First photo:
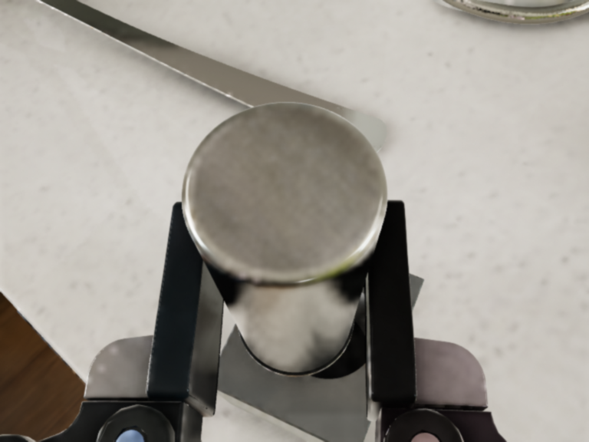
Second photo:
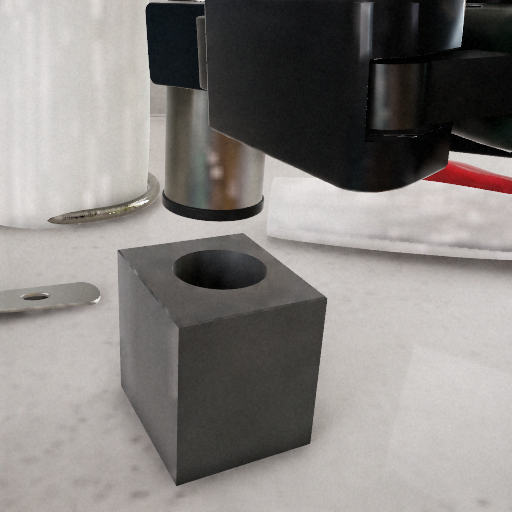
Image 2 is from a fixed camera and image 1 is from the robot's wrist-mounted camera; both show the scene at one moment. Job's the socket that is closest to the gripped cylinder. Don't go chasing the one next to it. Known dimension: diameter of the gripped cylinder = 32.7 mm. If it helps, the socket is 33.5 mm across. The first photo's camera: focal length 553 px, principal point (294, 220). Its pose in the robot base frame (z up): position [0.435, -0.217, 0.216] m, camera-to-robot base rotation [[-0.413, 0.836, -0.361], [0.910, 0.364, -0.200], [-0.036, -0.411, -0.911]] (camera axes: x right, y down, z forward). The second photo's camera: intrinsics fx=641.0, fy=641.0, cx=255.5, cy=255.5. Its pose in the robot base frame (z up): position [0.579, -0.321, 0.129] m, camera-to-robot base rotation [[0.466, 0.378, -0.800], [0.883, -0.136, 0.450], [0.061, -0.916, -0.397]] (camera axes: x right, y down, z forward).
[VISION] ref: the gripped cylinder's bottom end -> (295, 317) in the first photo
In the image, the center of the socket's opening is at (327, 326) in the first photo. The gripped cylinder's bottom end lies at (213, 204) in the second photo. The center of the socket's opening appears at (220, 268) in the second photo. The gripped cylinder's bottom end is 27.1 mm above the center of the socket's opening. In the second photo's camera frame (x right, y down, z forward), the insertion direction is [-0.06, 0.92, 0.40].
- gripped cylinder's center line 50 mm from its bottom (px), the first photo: (290, 257)
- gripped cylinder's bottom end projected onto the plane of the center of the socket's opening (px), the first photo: (298, 338)
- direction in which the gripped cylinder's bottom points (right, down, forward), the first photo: [0.02, 0.41, 0.91]
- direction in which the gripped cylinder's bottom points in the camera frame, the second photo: [-0.07, 0.92, 0.39]
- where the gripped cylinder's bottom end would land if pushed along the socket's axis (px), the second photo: (210, 280)

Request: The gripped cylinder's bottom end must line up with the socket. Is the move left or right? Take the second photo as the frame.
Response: right

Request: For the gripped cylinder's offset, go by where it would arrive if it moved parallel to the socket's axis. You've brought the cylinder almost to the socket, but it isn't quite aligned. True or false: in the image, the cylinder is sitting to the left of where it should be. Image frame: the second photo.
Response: True
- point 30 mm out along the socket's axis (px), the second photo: (223, 187)

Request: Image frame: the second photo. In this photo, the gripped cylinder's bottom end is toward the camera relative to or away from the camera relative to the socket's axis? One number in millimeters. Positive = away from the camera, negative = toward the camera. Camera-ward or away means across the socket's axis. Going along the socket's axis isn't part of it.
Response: -9.8

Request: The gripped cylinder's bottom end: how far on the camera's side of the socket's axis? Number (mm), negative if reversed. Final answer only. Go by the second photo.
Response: +9.8
